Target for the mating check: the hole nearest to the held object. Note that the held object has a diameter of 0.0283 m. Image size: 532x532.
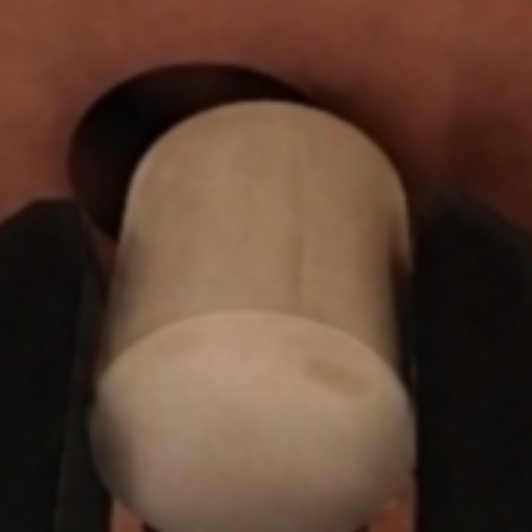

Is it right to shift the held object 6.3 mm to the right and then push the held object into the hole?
No. That move goes the wrong way. Tilt the held object's rear end 6° further from the camera, pivoting on its leading end. Move the held object 6.3 mm to the left. Then guide it straight in.
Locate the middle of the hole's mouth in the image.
(207, 171)
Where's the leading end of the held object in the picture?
(267, 212)
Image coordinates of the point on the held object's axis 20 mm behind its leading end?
(258, 354)
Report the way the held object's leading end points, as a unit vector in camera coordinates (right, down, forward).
[0.01, -0.48, 0.88]
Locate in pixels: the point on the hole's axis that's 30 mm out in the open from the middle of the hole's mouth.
(191, 406)
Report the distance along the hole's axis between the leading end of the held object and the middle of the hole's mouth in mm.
5.9 mm
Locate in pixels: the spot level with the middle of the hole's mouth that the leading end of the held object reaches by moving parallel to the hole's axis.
(268, 172)
